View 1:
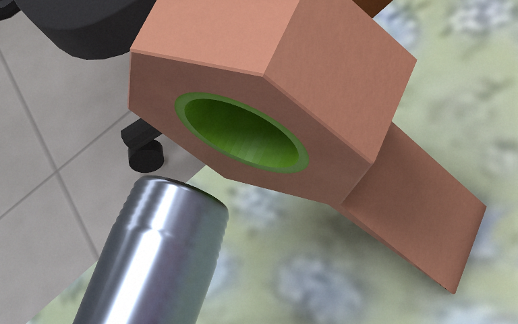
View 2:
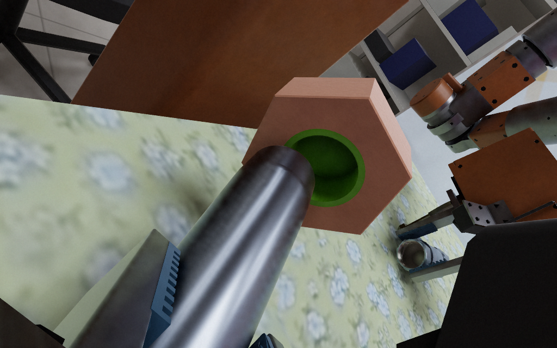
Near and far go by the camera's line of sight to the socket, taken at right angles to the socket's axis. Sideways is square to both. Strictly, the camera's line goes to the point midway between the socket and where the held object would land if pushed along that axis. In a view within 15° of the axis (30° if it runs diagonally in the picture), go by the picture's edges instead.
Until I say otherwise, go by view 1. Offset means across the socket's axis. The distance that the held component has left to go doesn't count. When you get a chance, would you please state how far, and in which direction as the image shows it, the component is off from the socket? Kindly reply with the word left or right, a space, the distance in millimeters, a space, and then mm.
left 7 mm

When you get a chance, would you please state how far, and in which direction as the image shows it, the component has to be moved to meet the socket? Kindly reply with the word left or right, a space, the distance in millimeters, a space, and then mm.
right 7 mm

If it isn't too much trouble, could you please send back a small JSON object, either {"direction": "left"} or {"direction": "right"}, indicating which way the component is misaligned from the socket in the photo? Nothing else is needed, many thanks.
{"direction": "left"}

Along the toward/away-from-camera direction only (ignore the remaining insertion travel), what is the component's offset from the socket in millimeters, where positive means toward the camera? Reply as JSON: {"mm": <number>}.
{"mm": -13}

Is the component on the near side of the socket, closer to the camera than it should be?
No

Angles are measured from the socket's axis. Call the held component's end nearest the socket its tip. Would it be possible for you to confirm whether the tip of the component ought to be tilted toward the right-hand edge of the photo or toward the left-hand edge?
It ought to be tilted toward the right-hand edge.

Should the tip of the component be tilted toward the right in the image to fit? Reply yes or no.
yes

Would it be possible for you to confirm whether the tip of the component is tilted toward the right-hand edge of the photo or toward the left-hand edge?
It is tilted toward the left-hand edge.

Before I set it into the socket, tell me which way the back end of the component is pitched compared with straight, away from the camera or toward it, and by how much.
Away from the camera by 2°

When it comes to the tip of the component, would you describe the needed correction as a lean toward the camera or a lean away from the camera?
Away
